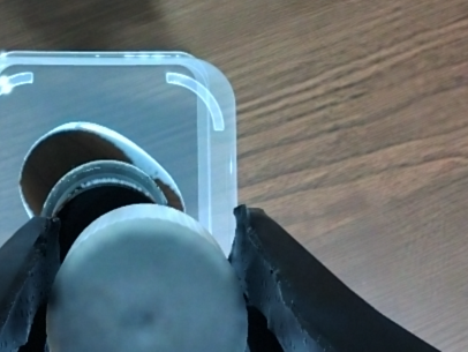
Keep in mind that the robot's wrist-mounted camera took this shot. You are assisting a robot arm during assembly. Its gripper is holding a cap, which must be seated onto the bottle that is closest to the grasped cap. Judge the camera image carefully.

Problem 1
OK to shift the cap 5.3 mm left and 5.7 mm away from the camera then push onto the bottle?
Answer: Not yet. That move goes the wrong way. Swing the cap's rear end 4 degrees right and 5 degrees away from the camera, pivoting on its leading end. Shift the cap 5.3 mm left and 5.7 mm toward the camera. Then push it straight on.

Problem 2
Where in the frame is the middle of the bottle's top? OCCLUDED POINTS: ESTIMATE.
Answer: [108, 247]

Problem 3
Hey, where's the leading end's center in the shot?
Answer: [146, 292]

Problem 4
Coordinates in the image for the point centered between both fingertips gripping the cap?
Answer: [143, 238]

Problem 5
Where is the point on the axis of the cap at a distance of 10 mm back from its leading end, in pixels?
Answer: [146, 312]

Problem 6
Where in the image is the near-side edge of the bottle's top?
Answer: [96, 183]

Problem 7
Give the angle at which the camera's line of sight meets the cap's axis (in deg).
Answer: 16

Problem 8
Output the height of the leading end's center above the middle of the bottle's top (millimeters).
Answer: 11.9

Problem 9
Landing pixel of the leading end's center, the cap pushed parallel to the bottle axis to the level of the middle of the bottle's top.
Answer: [140, 270]
